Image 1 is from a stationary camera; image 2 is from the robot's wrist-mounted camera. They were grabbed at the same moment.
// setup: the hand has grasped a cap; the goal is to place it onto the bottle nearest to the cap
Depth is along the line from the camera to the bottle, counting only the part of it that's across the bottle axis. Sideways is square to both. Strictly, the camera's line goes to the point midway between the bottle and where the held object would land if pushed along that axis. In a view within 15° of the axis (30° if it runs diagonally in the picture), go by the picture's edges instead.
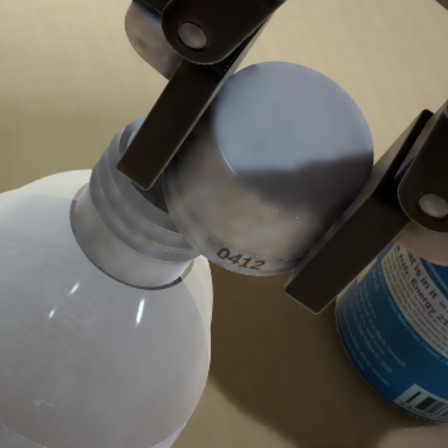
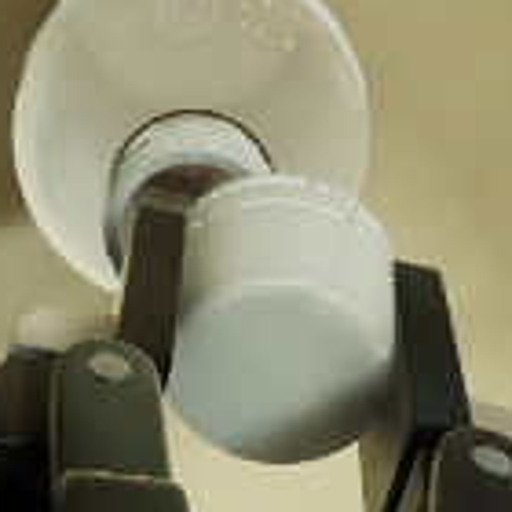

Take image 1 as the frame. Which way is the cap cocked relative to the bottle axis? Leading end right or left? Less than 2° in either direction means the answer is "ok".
ok

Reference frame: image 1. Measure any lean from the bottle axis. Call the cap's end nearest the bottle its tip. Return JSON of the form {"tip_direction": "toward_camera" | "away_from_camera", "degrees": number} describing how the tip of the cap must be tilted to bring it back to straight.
{"tip_direction": "toward_camera", "degrees": 16}

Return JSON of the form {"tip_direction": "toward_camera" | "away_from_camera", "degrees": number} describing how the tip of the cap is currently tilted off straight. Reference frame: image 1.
{"tip_direction": "away_from_camera", "degrees": 16}

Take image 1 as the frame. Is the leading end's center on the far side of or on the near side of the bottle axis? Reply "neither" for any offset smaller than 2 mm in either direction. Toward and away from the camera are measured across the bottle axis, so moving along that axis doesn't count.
neither

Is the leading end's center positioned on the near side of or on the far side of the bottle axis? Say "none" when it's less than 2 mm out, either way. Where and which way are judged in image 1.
none
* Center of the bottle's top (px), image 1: [180, 167]
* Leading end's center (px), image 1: [247, 193]
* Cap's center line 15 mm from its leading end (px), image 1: [276, 156]
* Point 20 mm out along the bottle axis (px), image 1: [230, 98]
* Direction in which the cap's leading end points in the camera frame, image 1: [-0.25, 0.46, 0.85]
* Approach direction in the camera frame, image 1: [-0.40, 0.61, 0.68]
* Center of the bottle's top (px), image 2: [193, 235]
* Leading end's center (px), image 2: [279, 269]
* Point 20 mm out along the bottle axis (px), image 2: [194, 285]
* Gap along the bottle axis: 4.9 mm
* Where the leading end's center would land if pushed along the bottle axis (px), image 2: [276, 257]
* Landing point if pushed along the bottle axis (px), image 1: [234, 209]

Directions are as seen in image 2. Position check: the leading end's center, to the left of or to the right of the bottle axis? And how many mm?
11.7 mm right

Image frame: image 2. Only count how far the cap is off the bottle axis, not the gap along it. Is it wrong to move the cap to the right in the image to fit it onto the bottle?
Yes

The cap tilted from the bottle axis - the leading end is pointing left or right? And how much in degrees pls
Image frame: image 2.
6° right

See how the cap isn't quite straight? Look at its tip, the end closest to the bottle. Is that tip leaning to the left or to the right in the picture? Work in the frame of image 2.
Right
